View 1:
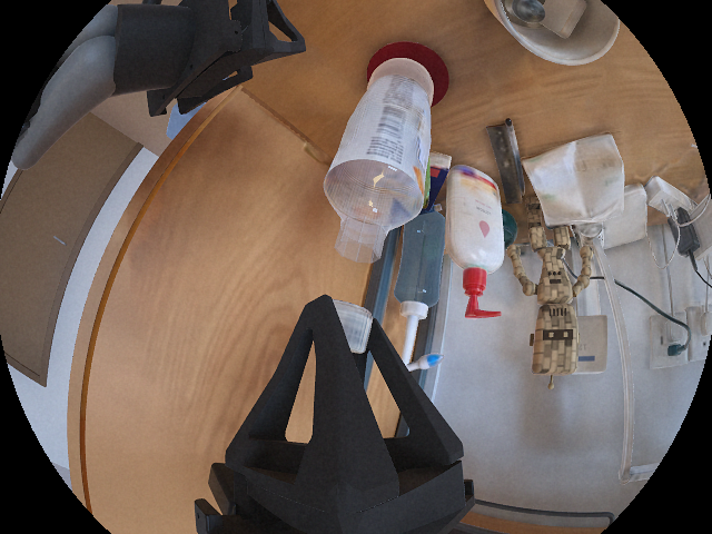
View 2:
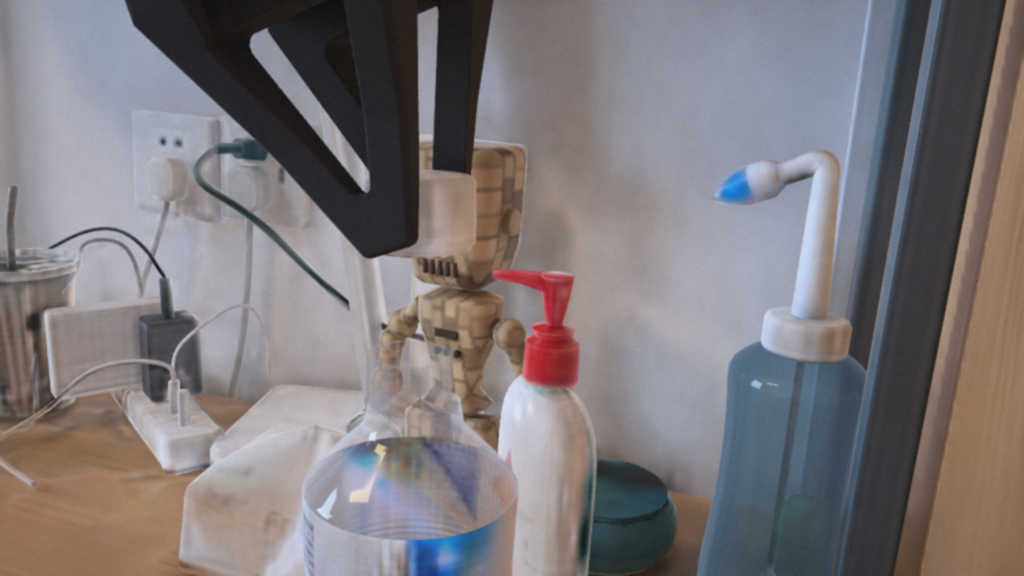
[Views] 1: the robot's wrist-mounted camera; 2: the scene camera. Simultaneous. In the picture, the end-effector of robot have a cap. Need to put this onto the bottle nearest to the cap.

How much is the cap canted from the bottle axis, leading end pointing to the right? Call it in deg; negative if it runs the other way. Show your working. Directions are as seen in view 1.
Leading end at x=343, y=307
10 mm back along its center line: x=338, y=327
If it were straight, that would be at x=338, y=327
The difference has a component of 0.4 px to the right
At about 2.16 px/mm, that's 0.4 / 2.16 = 0.2 mm
Its back end leans asin(0.2 / 10) = 1° that way, so its leading end points to the left
So: -1

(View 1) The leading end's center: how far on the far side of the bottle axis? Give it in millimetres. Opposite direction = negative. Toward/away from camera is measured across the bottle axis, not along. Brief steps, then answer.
View 1: leading end at x=343, y=307, bottle at x=357, y=252
View 2: leading end at x=418, y=248, bottle at x=410, y=353
Let g be the gap along the axis, d the offset away from view 1's camera, and s the offset to the right in view 1
s ≈ 0.4 mm
In view 1 it looks 26.5 mm out along the axis: 0.91 g + 0.42 d = 26.5
In view 2 it looks 1.4 mm across the axis (right is positive): 0.96 d - 0.27 s = 1.4
Solving: g = 28.4 mm, d = 1.6 mm
So: 1.6
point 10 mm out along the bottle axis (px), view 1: x=352, y=270
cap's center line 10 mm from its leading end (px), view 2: x=419, y=210
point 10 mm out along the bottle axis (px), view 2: x=411, y=318
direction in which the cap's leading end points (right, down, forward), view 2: [-0.04, 0.97, 0.23]
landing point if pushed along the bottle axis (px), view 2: x=416, y=353
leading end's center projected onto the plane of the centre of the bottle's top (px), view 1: x=357, y=254
